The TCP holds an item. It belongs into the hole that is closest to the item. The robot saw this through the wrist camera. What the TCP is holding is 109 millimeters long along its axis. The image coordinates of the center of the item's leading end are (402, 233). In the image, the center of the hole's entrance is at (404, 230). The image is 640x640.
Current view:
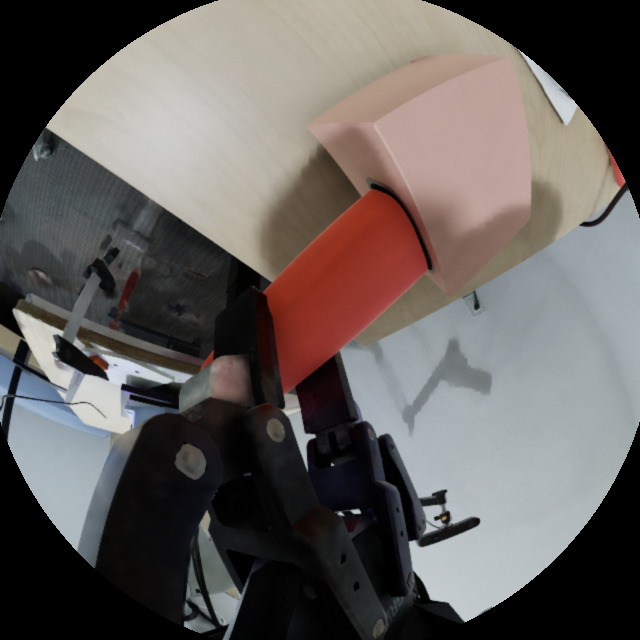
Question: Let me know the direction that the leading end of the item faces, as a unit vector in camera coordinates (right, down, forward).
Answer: [0.72, -0.67, -0.19]

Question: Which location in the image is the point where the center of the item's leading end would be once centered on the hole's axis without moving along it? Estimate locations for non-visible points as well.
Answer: (400, 233)

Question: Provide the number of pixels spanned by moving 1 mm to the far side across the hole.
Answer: 0.7

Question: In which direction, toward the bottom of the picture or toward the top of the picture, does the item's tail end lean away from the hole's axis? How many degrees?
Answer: Down, 2 deg

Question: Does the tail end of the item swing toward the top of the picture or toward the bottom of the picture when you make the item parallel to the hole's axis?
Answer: Up

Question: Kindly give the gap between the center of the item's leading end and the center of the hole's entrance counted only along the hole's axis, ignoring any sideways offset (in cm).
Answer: 0.23 cm

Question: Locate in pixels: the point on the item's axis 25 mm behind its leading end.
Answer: (352, 279)

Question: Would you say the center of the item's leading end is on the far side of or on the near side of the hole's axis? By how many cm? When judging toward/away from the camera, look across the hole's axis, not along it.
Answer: Near side, 0.22 cm

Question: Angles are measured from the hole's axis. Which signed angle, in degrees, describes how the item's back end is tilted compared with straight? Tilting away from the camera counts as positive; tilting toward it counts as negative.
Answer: -5°

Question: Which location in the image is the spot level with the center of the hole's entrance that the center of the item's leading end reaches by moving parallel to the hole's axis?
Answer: (406, 230)
